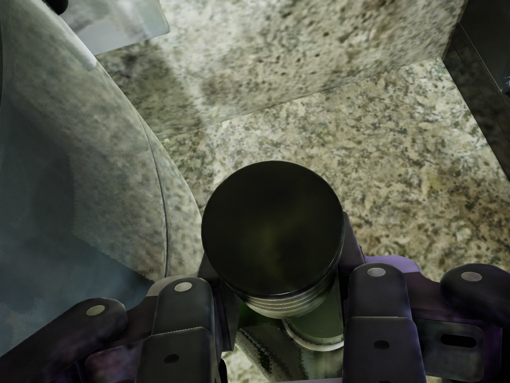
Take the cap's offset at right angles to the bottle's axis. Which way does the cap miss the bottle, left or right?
left

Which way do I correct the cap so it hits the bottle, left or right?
right

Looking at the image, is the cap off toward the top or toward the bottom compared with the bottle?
It's off toward the top of the image.

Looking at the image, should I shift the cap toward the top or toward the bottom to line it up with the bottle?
Shift it toward the bottom of the image.
